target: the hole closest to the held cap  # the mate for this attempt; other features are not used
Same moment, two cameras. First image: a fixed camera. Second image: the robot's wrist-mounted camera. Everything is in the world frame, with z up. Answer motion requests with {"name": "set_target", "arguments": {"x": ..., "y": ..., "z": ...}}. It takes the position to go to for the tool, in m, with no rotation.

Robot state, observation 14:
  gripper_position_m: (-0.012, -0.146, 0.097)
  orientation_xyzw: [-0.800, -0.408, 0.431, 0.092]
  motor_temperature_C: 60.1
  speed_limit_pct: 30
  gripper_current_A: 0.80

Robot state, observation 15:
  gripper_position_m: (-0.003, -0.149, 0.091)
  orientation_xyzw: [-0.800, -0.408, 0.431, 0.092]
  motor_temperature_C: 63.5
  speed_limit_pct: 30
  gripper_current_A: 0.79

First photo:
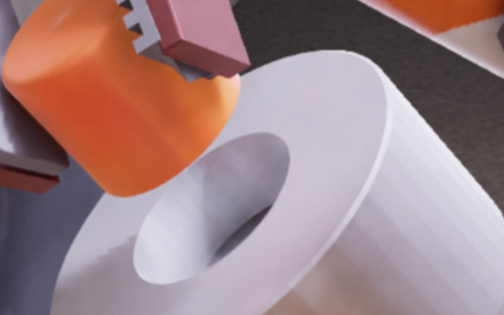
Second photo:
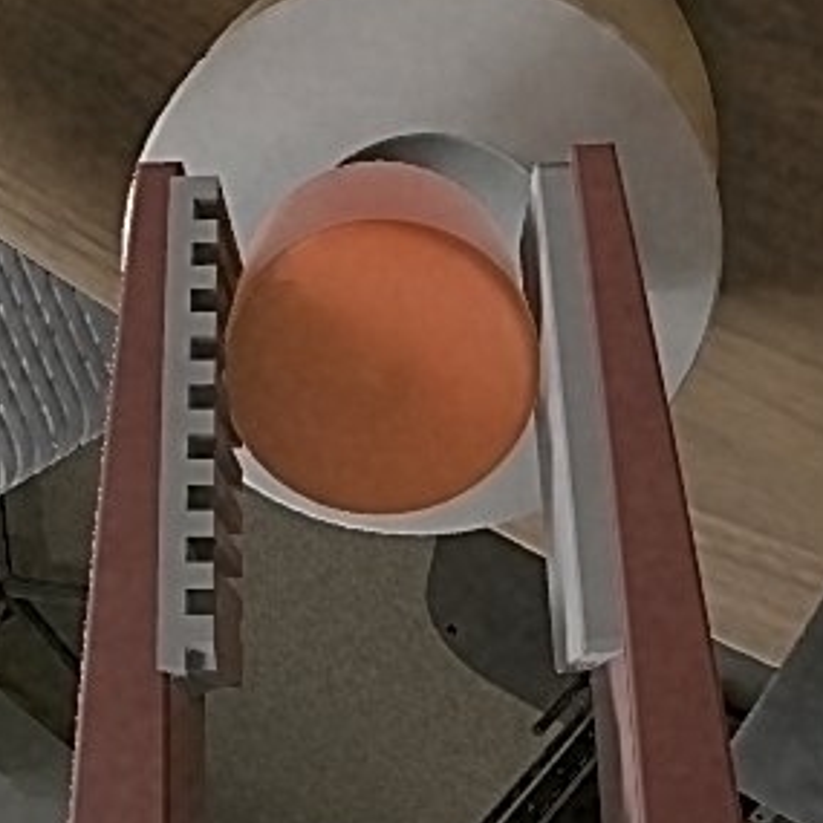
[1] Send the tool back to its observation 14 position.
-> {"name": "set_target", "arguments": {"x": -0.012, "y": -0.146, "z": 0.097}}

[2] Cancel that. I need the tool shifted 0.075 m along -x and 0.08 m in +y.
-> {"name": "set_target", "arguments": {"x": -0.078, "y": -0.069, "z": 0.091}}

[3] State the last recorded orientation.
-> [-0.800, -0.408, 0.431, 0.092]
